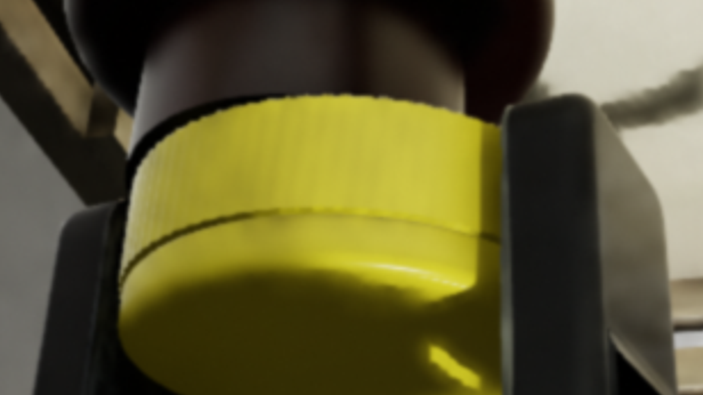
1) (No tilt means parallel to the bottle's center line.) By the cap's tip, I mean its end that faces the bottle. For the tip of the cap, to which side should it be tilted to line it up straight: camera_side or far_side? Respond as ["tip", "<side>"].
["tip", "far_side"]

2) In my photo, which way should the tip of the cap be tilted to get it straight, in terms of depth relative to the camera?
Away from the camera

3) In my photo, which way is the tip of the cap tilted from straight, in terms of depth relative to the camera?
Toward the camera

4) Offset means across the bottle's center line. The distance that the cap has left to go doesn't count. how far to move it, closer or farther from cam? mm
farther, 3.3 mm

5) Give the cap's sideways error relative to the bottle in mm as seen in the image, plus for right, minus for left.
+5.6 mm

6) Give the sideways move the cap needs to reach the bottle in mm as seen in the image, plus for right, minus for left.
-5.6 mm
